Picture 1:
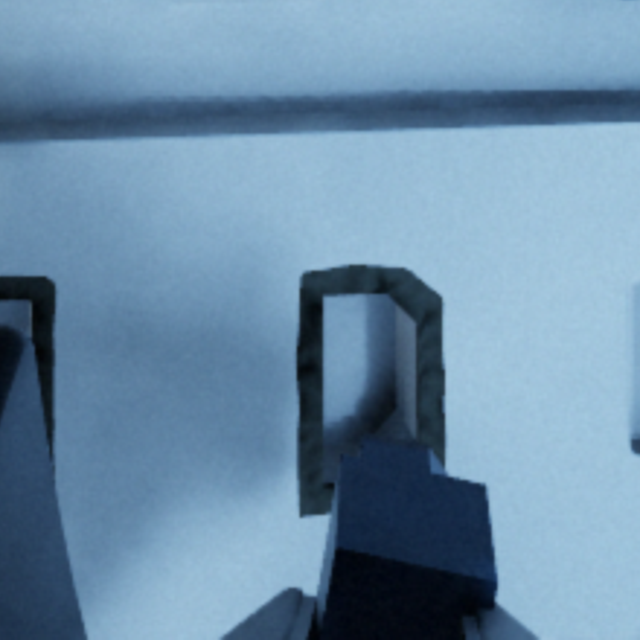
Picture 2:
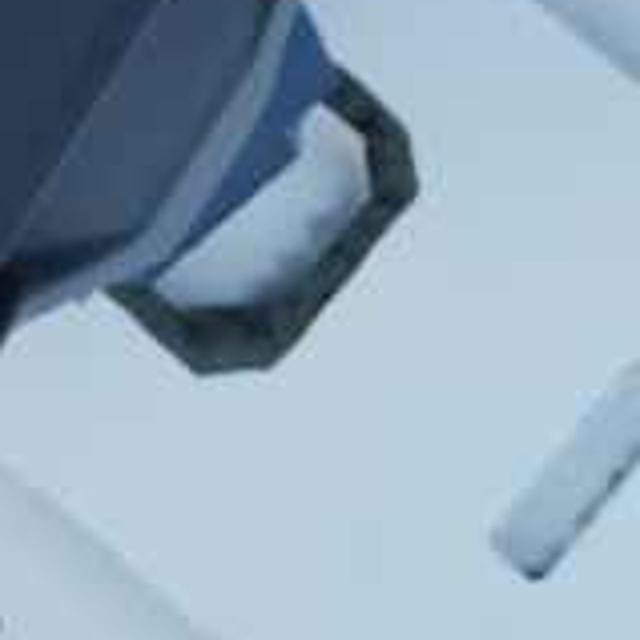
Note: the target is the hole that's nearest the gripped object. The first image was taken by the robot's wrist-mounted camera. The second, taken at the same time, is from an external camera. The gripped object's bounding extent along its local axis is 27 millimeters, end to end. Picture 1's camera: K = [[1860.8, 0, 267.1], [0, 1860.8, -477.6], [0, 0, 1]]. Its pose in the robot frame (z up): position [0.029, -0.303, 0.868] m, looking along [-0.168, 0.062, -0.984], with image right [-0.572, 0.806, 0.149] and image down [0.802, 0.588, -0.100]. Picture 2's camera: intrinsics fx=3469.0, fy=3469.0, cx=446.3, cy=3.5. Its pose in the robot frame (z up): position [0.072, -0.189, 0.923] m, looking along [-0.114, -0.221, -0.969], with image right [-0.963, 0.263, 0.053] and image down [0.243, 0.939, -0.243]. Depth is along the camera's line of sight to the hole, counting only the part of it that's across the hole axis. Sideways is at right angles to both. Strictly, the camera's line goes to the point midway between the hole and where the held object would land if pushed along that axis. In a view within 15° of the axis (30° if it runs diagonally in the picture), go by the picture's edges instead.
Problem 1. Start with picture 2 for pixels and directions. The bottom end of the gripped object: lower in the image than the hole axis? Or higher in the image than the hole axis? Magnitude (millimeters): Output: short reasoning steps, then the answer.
Leading end at (186, 178), hole at (266, 216)
Gap along the axis ≈ 22.3 mm
Pushed straight in, it lands at (192, 239)
Its miss has a component of 23.3 px toward the bottom of the picture
Scale that way ≈ 13.89 px/mm
Offset = 23.3 / 13.89 = 1.7 mm
Answer: Lower, 1.7 mm
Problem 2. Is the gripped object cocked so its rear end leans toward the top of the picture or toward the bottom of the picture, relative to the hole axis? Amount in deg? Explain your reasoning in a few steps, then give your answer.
Leading end at (186, 178)
10 mm back along its center line: (154, 129)
If it were straight, that would be at (183, 146)
The difference has a component of 17.9 px toward the top of the picture
At about 15.83 px/mm, that's 17.9 / 15.83 = 1.1 mm
Its rear end leans asin(1.1 / 10) = 6° that way, so its leading end points toward the bottom of the picture
Answer: Up, 6°
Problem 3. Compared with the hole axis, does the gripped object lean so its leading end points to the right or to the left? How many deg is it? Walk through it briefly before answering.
Leading end at (186, 178)
10 mm back along its center line: (154, 129)
If it were straight, that would be at (183, 146)
The difference has a component of 29.5 px to the left
At about 16.2 px/mm, that's 29.5 / 16.2 = 1.8 mm
Its rear end leans asin(1.8 / 10) = 10° that way, so its leading end points to the right
Answer: Right, 10°
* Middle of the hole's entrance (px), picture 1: (371, 389)
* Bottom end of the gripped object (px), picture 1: (391, 538)
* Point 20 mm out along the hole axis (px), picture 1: (417, 470)
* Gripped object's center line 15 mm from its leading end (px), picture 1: (391, 628)
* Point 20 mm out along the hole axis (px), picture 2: (267, 160)
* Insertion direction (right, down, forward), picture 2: [-0.05, 0.24, 0.97]
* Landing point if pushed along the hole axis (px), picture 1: (342, 439)
